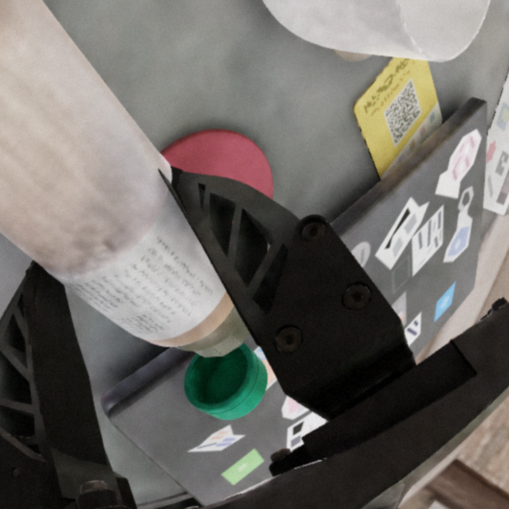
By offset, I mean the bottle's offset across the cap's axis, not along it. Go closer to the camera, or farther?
Farther.
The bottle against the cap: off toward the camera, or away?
toward the camera
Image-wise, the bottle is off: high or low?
High
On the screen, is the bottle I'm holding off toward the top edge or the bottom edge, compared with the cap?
top
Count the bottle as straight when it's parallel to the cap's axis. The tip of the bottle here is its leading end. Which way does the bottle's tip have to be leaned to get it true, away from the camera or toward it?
Toward
